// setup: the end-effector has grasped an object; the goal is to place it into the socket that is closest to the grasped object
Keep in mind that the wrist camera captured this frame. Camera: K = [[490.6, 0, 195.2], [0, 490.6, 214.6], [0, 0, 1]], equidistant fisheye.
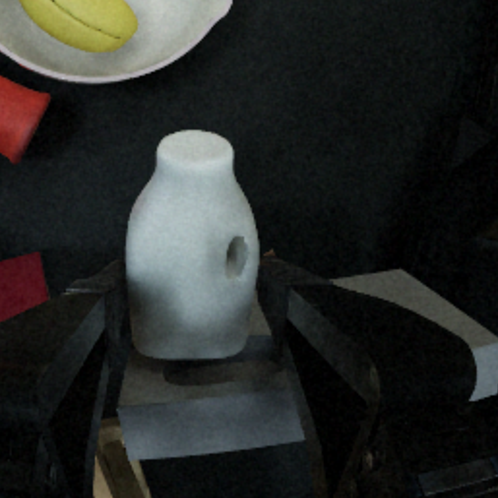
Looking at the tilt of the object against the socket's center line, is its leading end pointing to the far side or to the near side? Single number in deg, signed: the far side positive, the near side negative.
26

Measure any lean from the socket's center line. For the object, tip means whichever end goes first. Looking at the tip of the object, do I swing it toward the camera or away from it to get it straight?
Toward

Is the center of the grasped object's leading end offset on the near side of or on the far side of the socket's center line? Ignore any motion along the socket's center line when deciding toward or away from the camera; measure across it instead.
Far side

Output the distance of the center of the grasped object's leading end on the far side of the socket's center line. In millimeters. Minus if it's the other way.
2.5

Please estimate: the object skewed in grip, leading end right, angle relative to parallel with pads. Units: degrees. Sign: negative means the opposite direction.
-2

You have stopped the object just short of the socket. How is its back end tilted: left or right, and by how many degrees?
Right, 7°

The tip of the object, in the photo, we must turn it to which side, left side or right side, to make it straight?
right

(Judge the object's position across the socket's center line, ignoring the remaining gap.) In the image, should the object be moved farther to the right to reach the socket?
Yes

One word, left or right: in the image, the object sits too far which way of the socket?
left
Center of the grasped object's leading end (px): (188, 327)
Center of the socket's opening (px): (224, 358)
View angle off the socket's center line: 62°
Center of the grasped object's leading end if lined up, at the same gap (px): (220, 326)
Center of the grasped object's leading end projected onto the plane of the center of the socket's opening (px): (193, 358)
